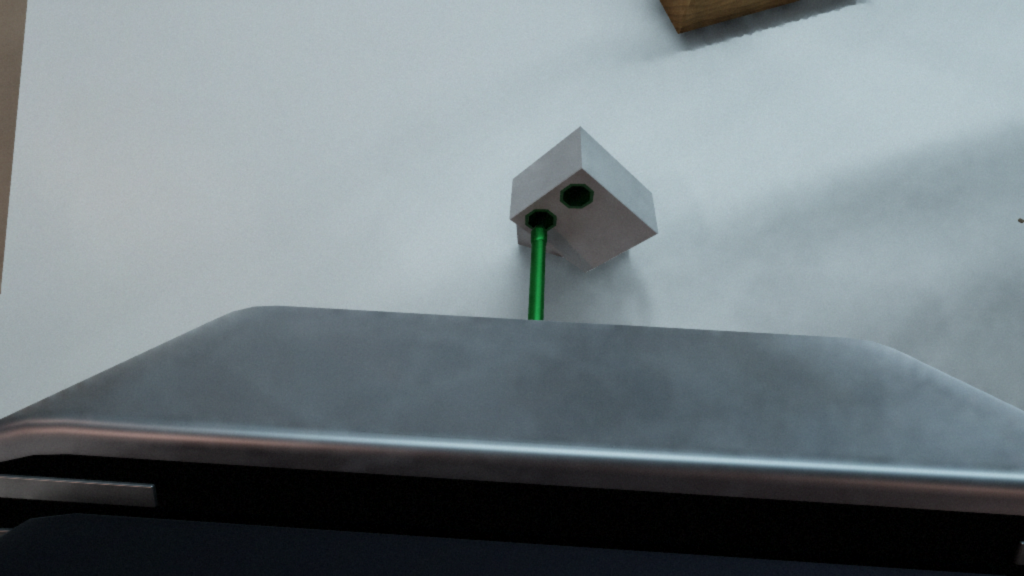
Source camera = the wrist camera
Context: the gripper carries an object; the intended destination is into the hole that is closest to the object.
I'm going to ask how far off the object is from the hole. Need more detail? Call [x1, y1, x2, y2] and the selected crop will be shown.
[480, 190, 580, 290]
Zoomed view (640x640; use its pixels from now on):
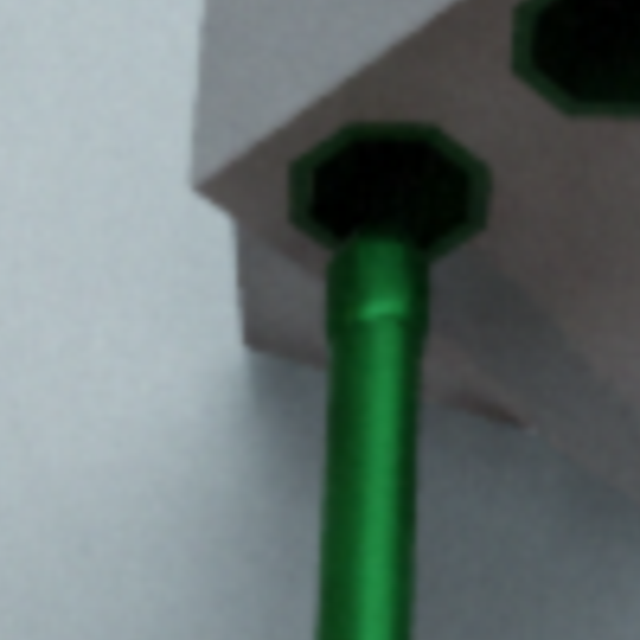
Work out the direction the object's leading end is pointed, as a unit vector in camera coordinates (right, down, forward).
[0.06, -0.85, 0.53]
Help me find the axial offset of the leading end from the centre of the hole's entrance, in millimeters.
1.3
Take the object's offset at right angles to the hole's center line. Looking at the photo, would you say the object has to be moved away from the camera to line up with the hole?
No
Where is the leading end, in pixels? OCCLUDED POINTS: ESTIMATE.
[380, 230]
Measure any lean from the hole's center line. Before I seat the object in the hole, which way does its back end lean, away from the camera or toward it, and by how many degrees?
Away from the camera, by 5 degrees.
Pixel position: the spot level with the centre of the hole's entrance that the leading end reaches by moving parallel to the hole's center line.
[380, 215]
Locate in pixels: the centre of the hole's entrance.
[389, 196]
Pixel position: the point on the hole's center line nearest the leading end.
[389, 211]
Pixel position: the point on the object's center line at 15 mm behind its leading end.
[372, 438]
